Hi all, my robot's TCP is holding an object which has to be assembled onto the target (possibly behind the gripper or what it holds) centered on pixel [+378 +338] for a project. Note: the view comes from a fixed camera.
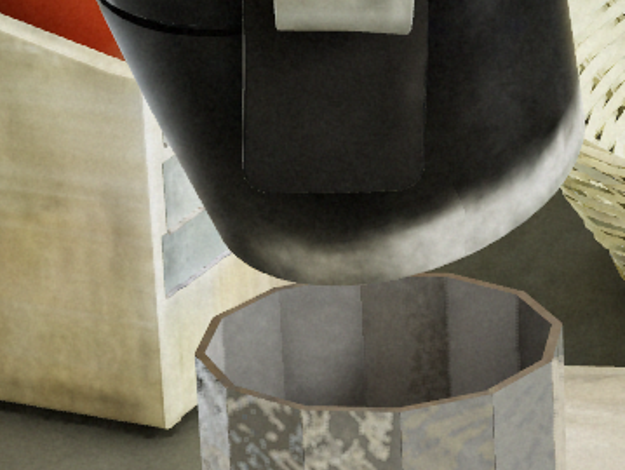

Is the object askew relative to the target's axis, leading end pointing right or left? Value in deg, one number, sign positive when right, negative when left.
13.4
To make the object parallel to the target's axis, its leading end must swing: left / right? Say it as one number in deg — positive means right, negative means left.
-13.4
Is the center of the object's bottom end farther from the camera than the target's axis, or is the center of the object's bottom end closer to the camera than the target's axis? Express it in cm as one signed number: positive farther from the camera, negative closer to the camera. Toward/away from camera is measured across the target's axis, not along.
-0.36
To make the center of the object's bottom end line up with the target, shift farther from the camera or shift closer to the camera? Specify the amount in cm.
0.36 cm farther
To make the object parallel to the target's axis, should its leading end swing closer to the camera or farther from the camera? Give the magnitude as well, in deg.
13.2° closer
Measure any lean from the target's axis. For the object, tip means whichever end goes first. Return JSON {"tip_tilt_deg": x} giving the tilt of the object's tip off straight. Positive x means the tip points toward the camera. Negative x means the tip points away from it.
{"tip_tilt_deg": -13.2}
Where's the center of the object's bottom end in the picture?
[399, 170]
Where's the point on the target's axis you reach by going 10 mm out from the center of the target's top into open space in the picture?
[375, 269]
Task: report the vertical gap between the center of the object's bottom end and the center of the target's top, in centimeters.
2.53
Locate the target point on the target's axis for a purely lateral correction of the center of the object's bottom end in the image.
[370, 162]
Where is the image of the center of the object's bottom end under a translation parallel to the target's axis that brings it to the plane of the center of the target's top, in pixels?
[407, 347]
